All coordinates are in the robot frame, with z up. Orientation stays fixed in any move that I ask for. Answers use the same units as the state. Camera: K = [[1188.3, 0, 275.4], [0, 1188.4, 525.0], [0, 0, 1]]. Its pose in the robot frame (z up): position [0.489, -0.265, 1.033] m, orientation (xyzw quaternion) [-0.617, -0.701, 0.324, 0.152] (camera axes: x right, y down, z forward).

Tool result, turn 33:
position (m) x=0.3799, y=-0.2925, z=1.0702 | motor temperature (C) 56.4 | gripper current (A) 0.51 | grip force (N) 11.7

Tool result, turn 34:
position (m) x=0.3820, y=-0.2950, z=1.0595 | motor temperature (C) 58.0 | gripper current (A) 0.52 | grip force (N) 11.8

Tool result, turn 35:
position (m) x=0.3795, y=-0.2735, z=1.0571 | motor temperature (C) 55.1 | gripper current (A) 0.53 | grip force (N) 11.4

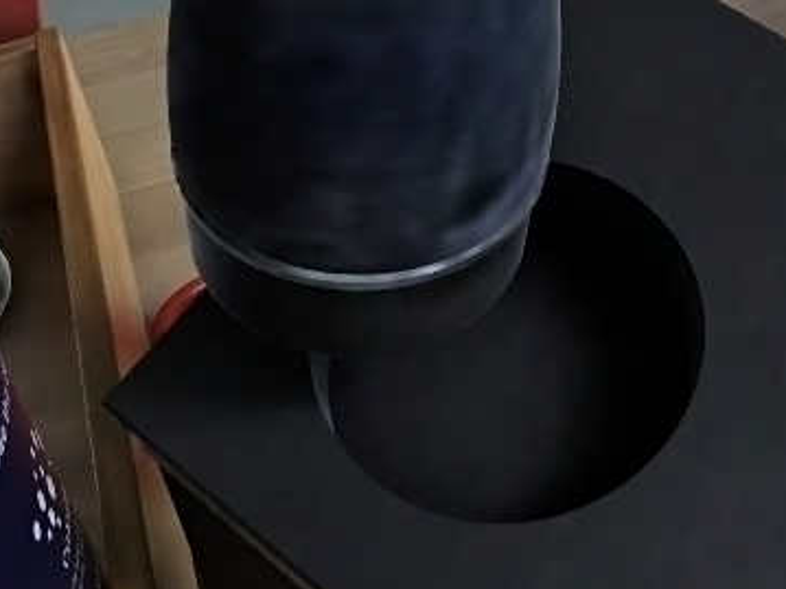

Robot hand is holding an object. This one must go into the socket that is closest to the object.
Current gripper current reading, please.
0.53 A
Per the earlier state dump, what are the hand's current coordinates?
x=0.3795, y=-0.2735, z=1.0571
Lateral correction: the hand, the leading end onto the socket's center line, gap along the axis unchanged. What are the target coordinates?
x=0.3889, y=-0.2552, z=1.0517
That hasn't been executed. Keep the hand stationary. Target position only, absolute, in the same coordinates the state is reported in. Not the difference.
x=0.3795, y=-0.2735, z=1.0571
